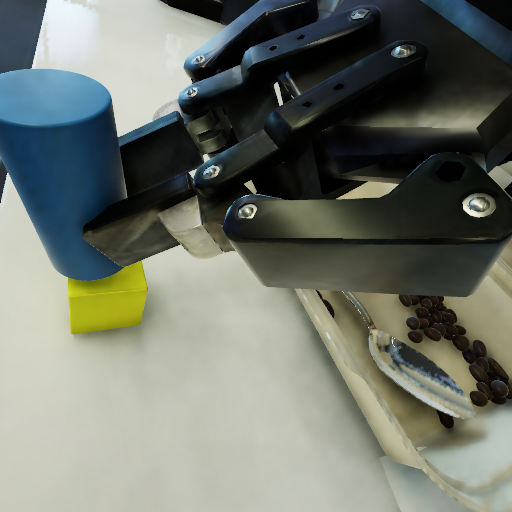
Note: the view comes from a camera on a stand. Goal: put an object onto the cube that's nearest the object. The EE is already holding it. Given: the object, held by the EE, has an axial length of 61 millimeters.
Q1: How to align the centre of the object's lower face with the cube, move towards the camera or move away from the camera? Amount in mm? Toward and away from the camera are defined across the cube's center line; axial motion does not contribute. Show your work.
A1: Lower end at (93, 250), cube at (106, 264)
Gap along the axis ≈ 6.1 mm
Pushed straight on, it lands at (93, 260)
Its miss has a component of 3.7 px away from the camera
Scale that way ≈ 1.88 px/mm
Offset = 3.7 / 1.88 = 2.0 mm
=> Towards, 2.0 mm

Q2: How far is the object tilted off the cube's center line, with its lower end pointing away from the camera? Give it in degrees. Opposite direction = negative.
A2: 2

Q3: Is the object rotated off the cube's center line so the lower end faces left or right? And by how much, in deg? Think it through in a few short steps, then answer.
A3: Lower end at (93, 250)
50 mm back along its center line: (59, 131)
If it were straight, that would be at (94, 132)
The difference has a component of 35.7 px left
At about 4.09 px/mm, that's 35.7 / 4.09 = 8.7 mm
Its upper end leans asin(8.7 / 50) = 10° that way, so its lower end points right
=> Right, 10°

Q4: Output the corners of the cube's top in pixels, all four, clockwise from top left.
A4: (64, 240), (137, 238), (149, 288), (67, 296)

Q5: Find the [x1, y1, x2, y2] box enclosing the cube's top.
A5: [64, 238, 149, 296]

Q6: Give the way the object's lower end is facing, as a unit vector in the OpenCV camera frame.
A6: [-0.18, 0.64, 0.75]

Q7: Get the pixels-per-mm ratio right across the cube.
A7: 2.7
